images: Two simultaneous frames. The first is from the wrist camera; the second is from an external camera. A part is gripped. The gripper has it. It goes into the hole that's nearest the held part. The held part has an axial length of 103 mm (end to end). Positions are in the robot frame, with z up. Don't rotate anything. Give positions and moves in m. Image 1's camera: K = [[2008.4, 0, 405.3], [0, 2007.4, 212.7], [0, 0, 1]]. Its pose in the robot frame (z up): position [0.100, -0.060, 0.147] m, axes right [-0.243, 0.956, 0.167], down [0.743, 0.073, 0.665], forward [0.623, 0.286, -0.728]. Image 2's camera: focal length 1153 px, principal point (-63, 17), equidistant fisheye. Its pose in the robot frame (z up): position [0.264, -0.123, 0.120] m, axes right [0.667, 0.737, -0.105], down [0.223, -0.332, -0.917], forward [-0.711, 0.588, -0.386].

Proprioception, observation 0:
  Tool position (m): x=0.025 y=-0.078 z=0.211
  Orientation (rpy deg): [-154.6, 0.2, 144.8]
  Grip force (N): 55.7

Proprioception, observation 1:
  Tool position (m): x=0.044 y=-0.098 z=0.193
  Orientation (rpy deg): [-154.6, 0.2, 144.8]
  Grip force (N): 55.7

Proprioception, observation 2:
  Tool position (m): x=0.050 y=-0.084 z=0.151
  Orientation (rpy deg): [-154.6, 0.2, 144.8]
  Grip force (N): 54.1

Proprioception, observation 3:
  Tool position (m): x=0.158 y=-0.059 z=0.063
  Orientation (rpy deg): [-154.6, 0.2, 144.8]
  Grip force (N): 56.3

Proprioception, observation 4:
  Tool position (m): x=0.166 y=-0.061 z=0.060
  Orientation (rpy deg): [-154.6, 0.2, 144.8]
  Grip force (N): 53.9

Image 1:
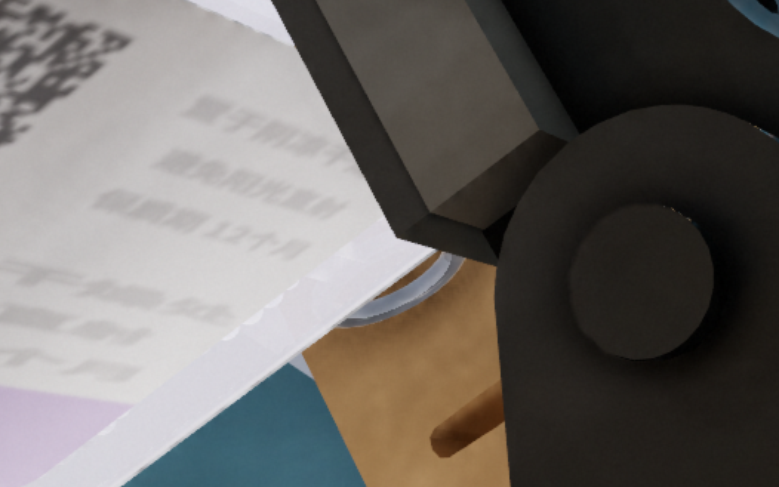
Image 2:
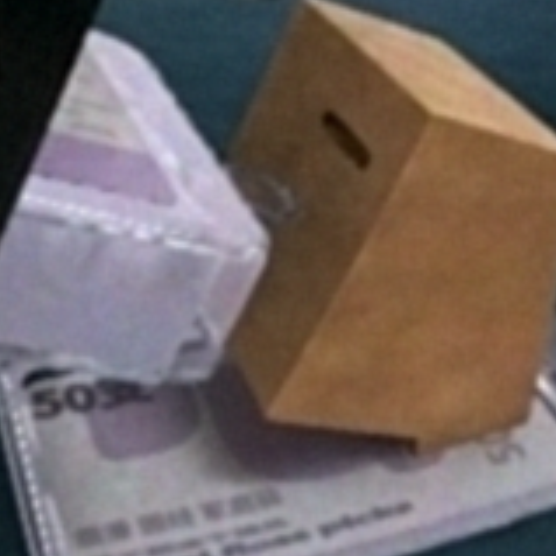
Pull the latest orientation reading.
[-154.6, 0.2, 144.8]
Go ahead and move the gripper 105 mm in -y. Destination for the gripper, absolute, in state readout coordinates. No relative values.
x=0.166 y=-0.166 z=0.060
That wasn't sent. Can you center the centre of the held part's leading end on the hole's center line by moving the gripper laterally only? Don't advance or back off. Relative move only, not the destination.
x=0.003 y=0.003 z=0.009
